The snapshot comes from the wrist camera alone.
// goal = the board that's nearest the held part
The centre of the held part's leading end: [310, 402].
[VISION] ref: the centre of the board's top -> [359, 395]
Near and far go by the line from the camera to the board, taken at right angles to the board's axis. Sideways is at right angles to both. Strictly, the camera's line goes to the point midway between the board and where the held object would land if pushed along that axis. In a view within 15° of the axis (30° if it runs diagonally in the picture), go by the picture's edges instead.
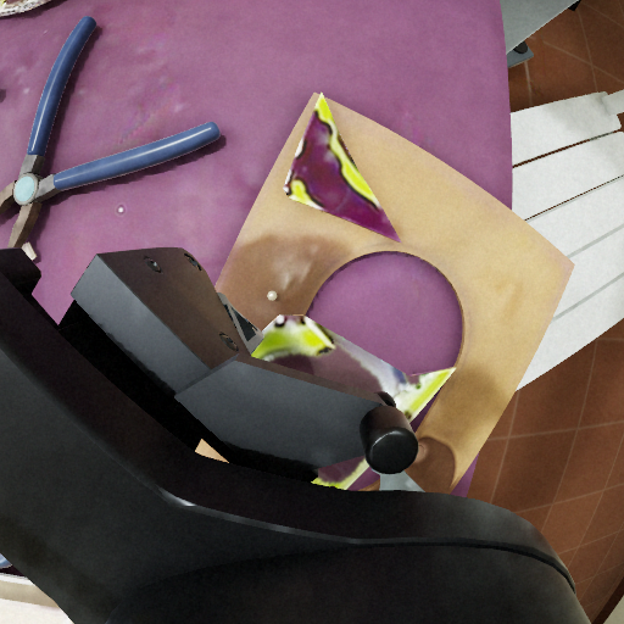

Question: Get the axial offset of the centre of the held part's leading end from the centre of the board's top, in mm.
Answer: 37 mm
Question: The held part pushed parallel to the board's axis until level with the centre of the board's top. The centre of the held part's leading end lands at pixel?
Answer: [303, 373]
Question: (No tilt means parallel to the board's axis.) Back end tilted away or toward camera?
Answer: toward
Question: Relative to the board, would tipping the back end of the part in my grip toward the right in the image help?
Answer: No
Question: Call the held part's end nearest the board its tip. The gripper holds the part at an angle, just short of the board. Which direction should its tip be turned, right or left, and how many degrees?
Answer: Right, 8 degrees
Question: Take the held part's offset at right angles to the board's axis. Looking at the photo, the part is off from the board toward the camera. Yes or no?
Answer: Yes
